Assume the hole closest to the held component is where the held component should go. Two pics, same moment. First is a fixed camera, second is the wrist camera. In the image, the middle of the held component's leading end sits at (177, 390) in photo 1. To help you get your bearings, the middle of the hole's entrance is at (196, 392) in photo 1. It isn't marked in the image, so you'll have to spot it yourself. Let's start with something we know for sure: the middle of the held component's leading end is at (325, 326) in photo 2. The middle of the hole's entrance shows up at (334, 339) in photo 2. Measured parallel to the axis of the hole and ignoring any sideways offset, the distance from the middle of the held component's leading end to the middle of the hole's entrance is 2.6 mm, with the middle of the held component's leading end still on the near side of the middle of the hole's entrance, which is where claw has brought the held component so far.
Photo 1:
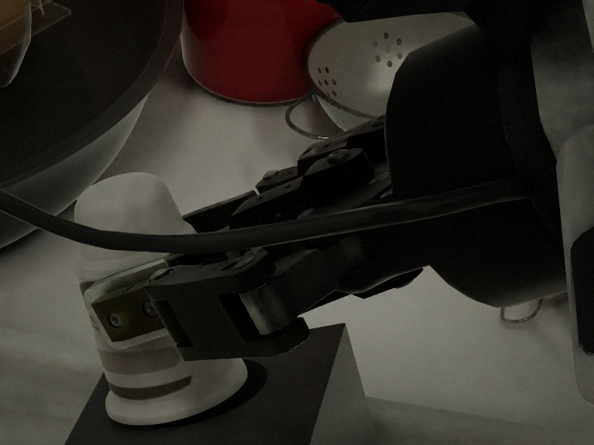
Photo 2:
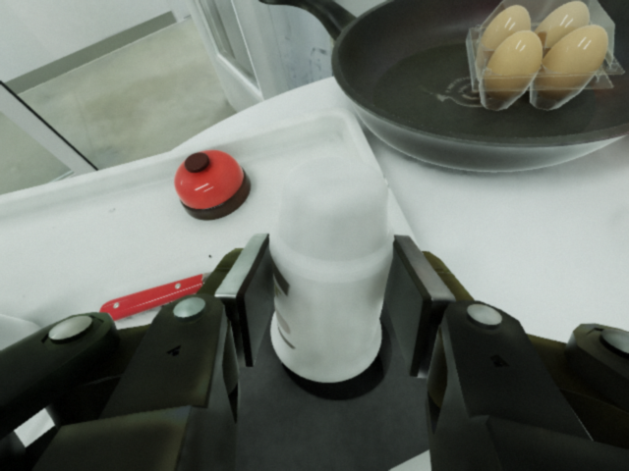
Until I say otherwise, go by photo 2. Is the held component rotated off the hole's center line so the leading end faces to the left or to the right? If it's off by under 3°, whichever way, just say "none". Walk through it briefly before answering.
Leading end at (325, 326)
50 mm back along its center line: (331, 231)
If it were straight, that would be at (331, 230)
The difference has a component of 0.5 px to the right
At about 3.2 px/mm, that's 0.5 / 3.2 = 0.2 mm
Its rear end leans asin(0.2 / 50) = 0° that way
Final answer: none
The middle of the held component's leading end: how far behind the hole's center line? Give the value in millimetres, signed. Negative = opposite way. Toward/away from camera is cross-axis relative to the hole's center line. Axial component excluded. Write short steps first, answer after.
Photo 2: leading end at (325, 326), hole at (334, 339)
Photo 1: leading end at (177, 390), hole at (196, 392)
Let g be the gap along the axis, d the offset away from photo 2's camera, and s the offset to the right in photo 2
s ≈ -4.0 mm
In photo 2 it looks 4.8 mm out along the axis: 0.54 g + 0.84 d + 0.03 s = 4.8
In photo 1 it looks 2.5 mm out along the axis: 0.92 g + 0.27 d + 0.27 s = 2.5
Solving: g = 2.7 mm, d = 4.1 mm
Final answer: 4.1
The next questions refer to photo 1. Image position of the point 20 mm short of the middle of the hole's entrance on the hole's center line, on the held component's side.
(179, 335)
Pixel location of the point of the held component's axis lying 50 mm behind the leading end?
(134, 246)
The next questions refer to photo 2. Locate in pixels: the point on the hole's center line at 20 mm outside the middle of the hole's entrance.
(337, 308)
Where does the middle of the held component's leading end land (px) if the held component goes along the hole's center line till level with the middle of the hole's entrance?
(325, 330)
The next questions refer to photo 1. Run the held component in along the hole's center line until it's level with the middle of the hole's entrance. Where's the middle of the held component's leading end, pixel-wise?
(179, 397)
